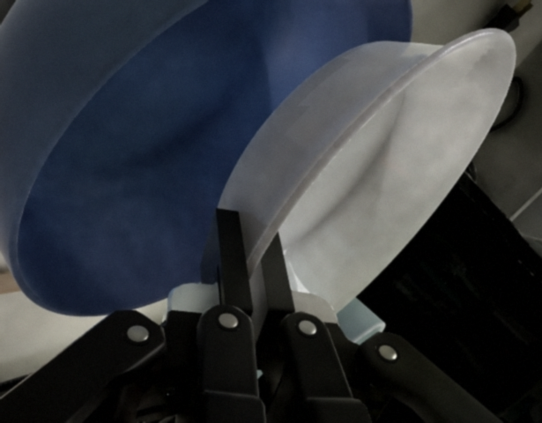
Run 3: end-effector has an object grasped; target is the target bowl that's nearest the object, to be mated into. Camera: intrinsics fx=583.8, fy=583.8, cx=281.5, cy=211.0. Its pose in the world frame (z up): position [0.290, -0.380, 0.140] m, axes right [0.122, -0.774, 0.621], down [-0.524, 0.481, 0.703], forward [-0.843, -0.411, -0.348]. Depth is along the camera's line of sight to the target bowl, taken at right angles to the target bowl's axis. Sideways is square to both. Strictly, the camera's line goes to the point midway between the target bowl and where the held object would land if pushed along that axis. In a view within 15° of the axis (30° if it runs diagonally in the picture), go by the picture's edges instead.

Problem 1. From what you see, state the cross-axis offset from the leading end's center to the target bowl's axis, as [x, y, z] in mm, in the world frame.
[-9.8, 19.2, 0.0]

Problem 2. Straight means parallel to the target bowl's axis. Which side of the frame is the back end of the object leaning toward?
Right

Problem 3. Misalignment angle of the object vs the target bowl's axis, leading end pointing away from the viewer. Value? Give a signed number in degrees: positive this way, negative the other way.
1.6

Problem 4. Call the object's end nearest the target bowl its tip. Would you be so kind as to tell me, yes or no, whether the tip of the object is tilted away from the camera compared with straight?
Yes

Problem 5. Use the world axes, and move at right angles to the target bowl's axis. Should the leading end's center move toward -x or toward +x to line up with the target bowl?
-x

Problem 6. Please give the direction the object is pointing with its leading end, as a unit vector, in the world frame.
[-0.07, 0.08, -0.99]

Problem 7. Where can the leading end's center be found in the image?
(312, 158)

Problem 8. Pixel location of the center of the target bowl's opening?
(238, 164)

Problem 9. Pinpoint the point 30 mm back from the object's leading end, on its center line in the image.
(374, 210)

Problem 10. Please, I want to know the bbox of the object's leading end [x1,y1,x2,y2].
[212, 40, 400, 257]

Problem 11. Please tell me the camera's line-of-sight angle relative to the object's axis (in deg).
66.7°

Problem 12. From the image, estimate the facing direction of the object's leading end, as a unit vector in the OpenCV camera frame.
[-0.69, -0.62, 0.38]

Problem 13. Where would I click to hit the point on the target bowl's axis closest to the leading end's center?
(268, 198)
